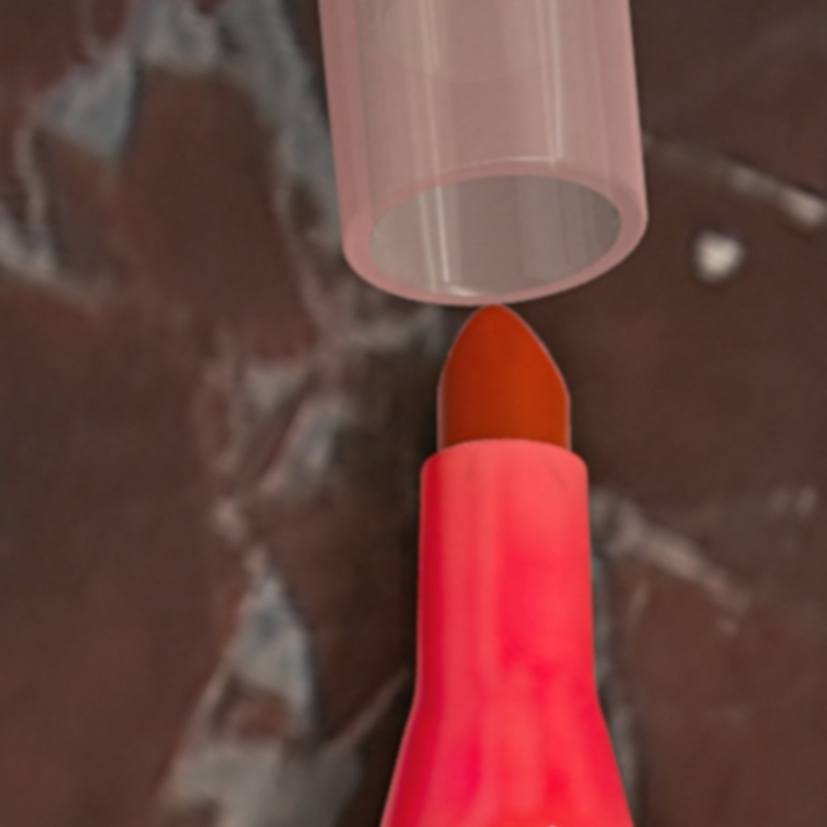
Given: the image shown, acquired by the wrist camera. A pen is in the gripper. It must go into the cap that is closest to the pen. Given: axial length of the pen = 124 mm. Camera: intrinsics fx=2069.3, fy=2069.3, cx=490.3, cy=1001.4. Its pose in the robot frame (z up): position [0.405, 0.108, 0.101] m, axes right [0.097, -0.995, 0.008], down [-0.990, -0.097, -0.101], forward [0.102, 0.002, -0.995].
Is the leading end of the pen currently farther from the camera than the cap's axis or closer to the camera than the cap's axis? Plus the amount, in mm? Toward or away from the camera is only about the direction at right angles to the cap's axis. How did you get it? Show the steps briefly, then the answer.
Leading end at (503, 324), cap at (494, 238)
Gap along the axis ≈ 4.1 mm
Pushed straight in, it lands at (495, 239)
Its miss has a component of 0.6 px farther from the camera
Scale that way ≈ 9.92 px/mm
Offset = 0.6 / 9.92 = 0.1 mm
Answer: farther, 0.1 mm
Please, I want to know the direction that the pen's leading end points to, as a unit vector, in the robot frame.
[0.99, 0.10, -0.01]
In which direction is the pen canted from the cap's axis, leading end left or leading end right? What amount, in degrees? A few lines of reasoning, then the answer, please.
Leading end at (503, 324)
20 mm back along its center line: (506, 743)
If it were straight, that would be at (542, 742)
The difference has a component of 35.9 px left
At about 21.87 px/mm, that's 35.9 / 21.87 = 1.6 mm
Its rear end leans asin(1.6 / 20) = 5° that way, so its leading end points right
Answer: right, 5 deg
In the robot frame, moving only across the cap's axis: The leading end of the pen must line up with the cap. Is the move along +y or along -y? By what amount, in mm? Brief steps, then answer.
Move right ≈ 0.0 mm, along [0.18, -0.98, 0.05]
Move farther from the camera ≈ -0.1 mm, along [0.01, -0.05, -1.00]
y: 0.0 × -0.98 + -0.1 × -0.05 = 0.0 mm
Answer: 0.0 mm
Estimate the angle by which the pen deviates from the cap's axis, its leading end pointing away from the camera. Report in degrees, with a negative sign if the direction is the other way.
1
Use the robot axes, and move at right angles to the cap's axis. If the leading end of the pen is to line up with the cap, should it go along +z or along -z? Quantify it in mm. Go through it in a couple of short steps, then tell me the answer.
Move right ≈ 0.0 mm, along [0.18, -0.98, 0.05]
Move farther from the camera ≈ -0.1 mm, along [0.01, -0.05, -1.00]
z: 0.0 × 0.05 + -0.1 × -1.0 = 0.1 mm
Answer: +z, 0.1 mm
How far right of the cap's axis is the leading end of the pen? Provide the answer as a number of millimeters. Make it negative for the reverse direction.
0.0
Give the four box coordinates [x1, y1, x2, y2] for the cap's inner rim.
[375, 178, 613, 293]
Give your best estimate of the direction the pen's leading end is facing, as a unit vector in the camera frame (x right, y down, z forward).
[-0.01, -0.99, 0.11]
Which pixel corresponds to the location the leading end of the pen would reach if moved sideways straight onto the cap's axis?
(502, 323)
